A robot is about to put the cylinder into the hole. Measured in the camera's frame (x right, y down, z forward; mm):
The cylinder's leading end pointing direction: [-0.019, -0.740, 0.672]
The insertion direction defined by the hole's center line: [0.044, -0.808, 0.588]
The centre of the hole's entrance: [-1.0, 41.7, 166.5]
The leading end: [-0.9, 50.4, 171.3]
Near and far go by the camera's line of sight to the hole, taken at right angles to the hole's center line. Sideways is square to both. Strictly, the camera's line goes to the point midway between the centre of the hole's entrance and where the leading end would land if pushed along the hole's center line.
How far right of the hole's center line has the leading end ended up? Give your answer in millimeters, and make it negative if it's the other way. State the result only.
0.5
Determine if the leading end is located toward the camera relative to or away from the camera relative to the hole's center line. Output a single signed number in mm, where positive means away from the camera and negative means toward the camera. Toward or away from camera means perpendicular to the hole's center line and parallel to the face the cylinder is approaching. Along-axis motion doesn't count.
9.1
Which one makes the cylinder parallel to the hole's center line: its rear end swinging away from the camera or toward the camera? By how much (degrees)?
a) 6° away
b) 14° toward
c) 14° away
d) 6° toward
a
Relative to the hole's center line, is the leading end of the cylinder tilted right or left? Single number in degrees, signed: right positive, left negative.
-3
